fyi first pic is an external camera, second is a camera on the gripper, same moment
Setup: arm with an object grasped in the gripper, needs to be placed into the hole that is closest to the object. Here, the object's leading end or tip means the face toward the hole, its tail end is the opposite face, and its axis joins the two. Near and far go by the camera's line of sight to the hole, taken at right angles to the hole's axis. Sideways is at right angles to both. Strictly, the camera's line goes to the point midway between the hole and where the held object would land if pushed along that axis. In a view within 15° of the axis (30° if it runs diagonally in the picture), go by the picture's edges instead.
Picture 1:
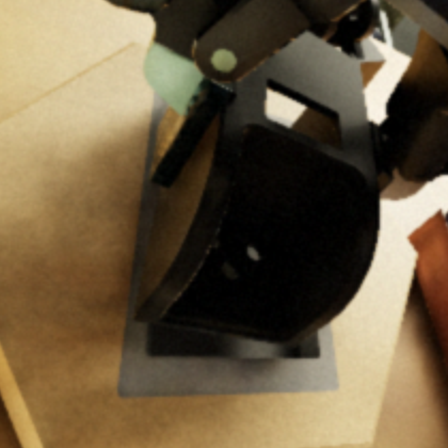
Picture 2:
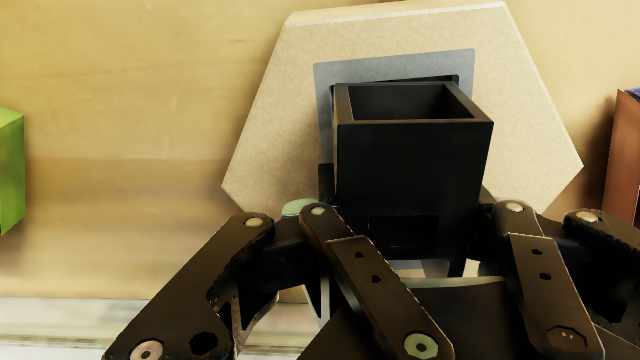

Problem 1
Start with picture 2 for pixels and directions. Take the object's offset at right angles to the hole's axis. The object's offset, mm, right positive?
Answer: -3.2 mm
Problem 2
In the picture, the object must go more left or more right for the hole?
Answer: More right
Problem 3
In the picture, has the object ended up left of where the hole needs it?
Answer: Yes
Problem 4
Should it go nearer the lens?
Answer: No
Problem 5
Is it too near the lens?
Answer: Yes
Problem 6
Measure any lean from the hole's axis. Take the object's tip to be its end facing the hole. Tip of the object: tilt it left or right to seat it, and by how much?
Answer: Right by 4°
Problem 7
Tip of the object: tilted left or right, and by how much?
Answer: Left by 4°
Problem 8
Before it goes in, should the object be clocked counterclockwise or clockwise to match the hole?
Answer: counterclockwise
